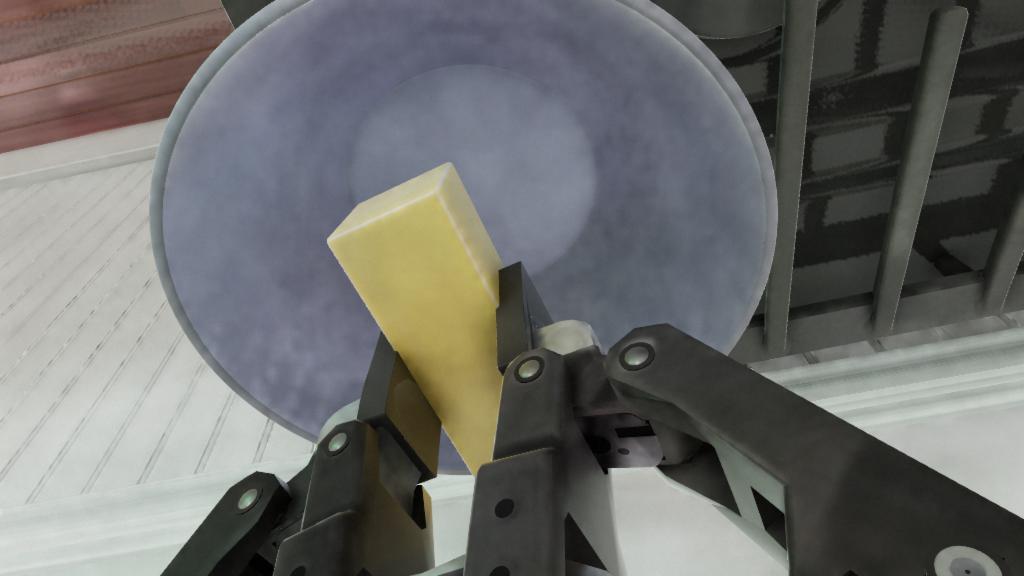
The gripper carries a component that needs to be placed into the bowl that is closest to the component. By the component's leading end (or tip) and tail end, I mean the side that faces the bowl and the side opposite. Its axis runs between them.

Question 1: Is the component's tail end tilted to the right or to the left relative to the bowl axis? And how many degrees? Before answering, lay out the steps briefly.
Leading end at x=476, y=316
20 mm back along its center line: x=471, y=354
If it were straight, that would be at x=476, y=369
The difference has a component of 5.3 px to the left
At about 4.14 px/mm, that's 5.3 / 4.14 = 1.3 mm
Its tail end leans asin(1.3 / 20) = 4° that way, so its leading end points to the right
Answer: Left, 4 deg

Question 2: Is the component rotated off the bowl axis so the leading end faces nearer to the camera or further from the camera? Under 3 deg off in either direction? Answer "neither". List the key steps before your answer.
If it were straight, the component would be seen about 40° from end-on
It's seen about 27° from end-on
Its tail end leans 40 - 27 = 13° nearer to the camera, so its leading end points further from the camera
Answer: Further

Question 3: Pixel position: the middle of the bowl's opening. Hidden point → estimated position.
x=476, y=292

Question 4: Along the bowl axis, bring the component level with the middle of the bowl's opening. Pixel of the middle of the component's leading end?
x=476, y=293
